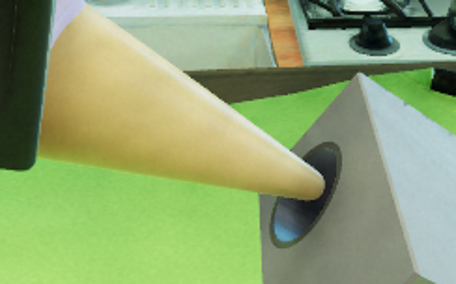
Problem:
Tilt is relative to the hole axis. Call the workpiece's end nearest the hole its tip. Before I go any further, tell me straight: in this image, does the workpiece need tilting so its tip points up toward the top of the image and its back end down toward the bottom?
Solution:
No
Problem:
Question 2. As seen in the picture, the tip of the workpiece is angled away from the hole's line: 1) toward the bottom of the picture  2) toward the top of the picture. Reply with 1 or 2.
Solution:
2
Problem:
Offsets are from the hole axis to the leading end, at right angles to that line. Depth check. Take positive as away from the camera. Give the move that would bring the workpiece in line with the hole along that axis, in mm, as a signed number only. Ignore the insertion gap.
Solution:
+11.2
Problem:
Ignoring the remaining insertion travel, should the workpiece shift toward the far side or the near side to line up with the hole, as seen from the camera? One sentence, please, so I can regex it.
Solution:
It should shift toward the far side.
